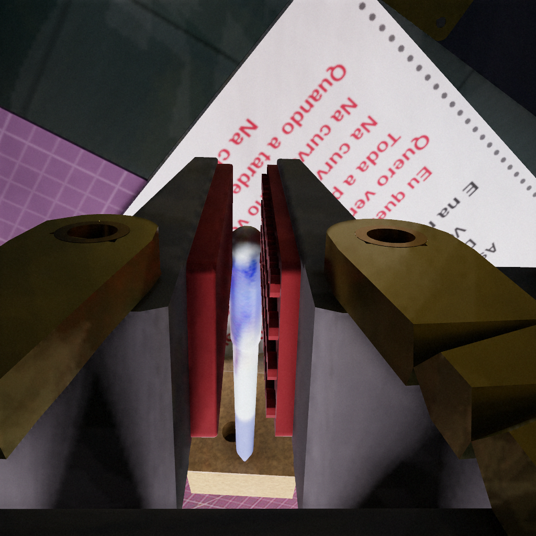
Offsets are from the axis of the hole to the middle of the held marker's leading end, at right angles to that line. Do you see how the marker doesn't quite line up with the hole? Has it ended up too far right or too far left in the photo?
It's ended up too far right.

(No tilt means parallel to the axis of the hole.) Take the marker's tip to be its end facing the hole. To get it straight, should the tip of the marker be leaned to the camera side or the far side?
Lean it 3.0° to the camera side.

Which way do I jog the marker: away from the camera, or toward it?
away

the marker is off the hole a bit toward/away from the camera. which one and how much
toward, 13.4 mm
